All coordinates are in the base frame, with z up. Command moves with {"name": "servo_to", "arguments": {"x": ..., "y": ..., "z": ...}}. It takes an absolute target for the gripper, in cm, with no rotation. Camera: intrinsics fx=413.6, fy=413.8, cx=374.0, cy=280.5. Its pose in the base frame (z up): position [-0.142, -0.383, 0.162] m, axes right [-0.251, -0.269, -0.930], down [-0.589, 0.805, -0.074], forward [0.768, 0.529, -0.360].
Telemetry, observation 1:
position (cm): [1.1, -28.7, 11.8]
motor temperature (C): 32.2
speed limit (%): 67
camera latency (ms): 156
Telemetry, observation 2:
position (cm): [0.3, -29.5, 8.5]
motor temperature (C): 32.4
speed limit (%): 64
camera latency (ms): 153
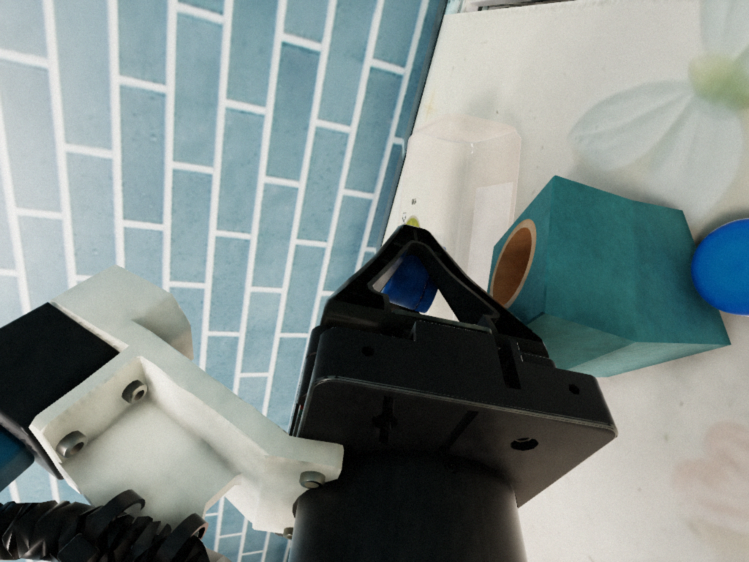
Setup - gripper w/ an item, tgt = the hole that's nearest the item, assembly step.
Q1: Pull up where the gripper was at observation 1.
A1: [1.1, -28.7, 11.8]
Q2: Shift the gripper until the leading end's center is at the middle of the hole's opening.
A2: {"name": "servo_to", "arguments": {"x": -1.7, "y": -31.7, "z": 6.8}}
